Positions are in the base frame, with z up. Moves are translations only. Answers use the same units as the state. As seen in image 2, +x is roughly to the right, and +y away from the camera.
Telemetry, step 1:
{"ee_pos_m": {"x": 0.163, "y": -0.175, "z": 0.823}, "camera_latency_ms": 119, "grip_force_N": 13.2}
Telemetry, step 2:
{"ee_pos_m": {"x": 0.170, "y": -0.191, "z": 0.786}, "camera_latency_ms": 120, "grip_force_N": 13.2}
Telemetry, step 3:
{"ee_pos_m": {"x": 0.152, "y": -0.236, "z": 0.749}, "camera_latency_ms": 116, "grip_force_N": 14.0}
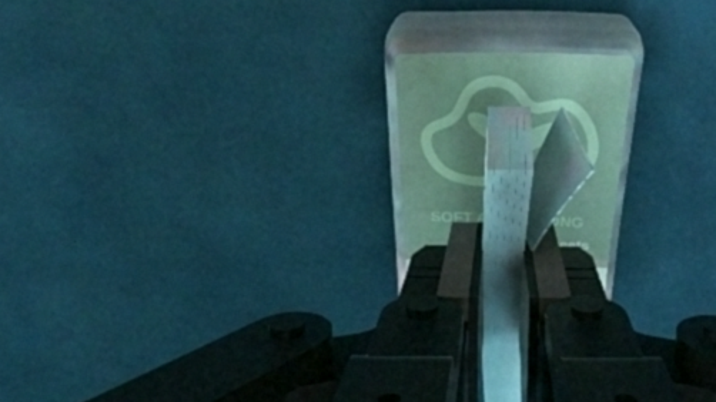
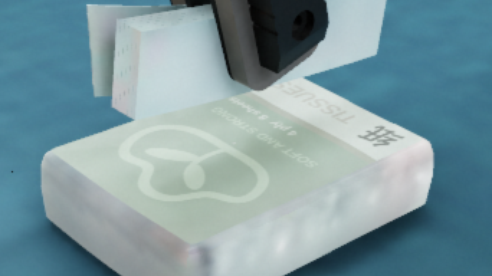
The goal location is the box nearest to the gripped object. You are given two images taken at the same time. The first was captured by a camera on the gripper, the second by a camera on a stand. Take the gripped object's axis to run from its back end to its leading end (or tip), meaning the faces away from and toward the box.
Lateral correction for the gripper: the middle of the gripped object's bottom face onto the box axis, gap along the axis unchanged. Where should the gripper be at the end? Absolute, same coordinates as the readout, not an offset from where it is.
{"x": 0.150, "y": -0.238, "z": 0.749}

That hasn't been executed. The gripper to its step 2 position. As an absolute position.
{"x": 0.170, "y": -0.191, "z": 0.786}
